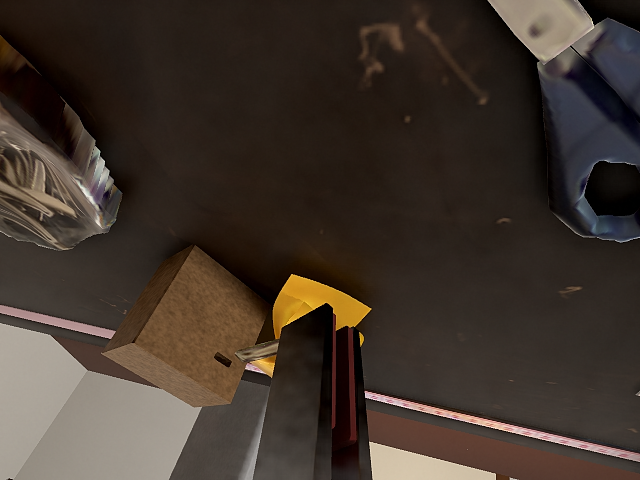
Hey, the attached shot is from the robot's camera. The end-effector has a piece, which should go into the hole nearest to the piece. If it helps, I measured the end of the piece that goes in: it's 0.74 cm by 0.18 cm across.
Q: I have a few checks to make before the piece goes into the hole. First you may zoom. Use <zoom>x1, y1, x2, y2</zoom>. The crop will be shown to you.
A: <zoom>190, 320, 290, 420</zoom>
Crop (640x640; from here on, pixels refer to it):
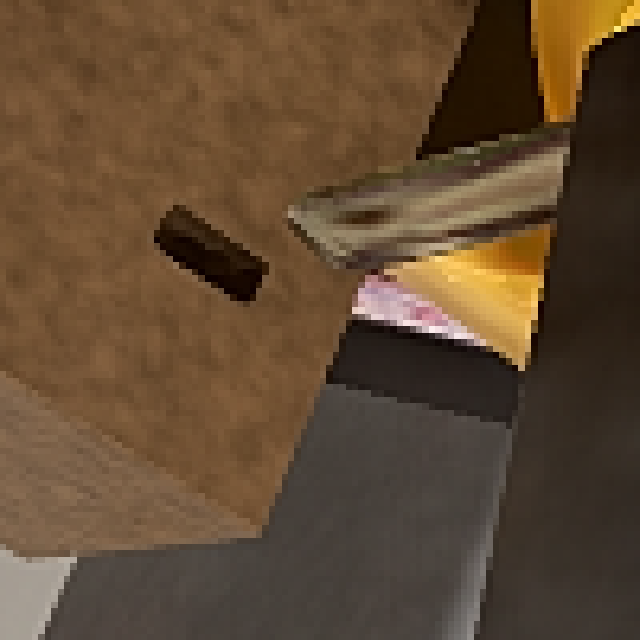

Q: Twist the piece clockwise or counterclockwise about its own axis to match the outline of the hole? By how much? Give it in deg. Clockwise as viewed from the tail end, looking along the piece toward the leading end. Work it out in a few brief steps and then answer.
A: Across its leading end, its midline runs from (278, 208) to (336, 268)
Matched to the hole, that would run from (274, 216) to (340, 261)
So it's rolled about 12° clockwise
Answer: 12° counterclockwise

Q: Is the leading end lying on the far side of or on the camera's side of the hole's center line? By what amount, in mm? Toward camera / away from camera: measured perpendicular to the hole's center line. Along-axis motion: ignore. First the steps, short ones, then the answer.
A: Leading end at (307, 238), hole at (210, 255)
Gap along the axis ≈ 9.0 mm
Pushed straight in, it lands at (231, 255)
Its miss has a component of 20.7 px away from the camera
Scale that way ≈ 12.22 px/mm
Offset = 20.7 / 12.22 = 1.7 mm
Answer: 1.7 mm to the far side

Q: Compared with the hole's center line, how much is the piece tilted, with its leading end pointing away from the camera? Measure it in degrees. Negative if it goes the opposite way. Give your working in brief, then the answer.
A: Leading end at (307, 238)
20 mm back along its center line: (497, 193)
If it were straight, that would be at (493, 198)
The difference has a component of 5.1 px away from the camera
At about 12.26 px/mm, that's 5.1 / 12.26 = 0.4 mm
Its tail end leans asin(0.4 / 20) = 1° that way, so its leading end points towards the camera
Answer: -1

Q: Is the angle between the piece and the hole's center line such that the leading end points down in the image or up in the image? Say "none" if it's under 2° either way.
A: none
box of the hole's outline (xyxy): [154, 206, 267, 302]
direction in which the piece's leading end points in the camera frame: [-0.72, 0.31, 0.61]
